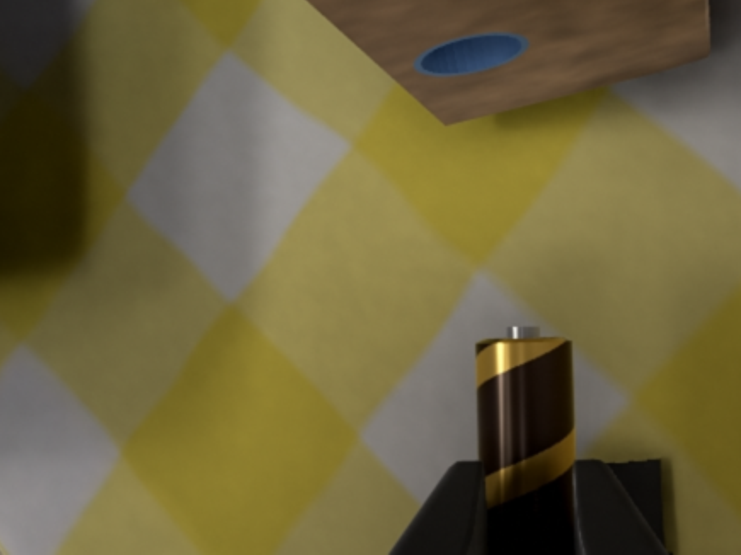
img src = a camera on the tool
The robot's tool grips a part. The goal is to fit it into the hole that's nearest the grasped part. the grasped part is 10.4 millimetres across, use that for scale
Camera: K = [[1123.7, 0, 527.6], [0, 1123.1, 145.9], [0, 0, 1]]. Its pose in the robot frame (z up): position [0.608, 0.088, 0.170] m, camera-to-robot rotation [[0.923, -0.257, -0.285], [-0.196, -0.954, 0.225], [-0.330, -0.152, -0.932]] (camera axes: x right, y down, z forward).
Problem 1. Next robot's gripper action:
Tilt the part's rear end 10° right and 4° to the near side, pivoting on its leading end. Shift the part 0.5 mm right and 1.8 mm to the far side. Then guide it straight in.
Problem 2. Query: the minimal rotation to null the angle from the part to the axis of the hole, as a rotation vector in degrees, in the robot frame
[-1, 0, 11]
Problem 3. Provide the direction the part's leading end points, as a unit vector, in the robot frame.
[0.18, 0.98, 0.01]
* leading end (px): [523, 326]
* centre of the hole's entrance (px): [471, 55]
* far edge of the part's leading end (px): [524, 326]
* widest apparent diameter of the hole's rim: 103 px
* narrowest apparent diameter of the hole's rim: 33 px
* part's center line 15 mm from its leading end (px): [527, 471]
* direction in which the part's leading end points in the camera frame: [-0.03, -0.99, 0.16]
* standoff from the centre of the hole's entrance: 31.6 mm
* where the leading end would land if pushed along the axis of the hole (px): [465, 51]
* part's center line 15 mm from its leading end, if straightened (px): [553, 469]
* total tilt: 11°
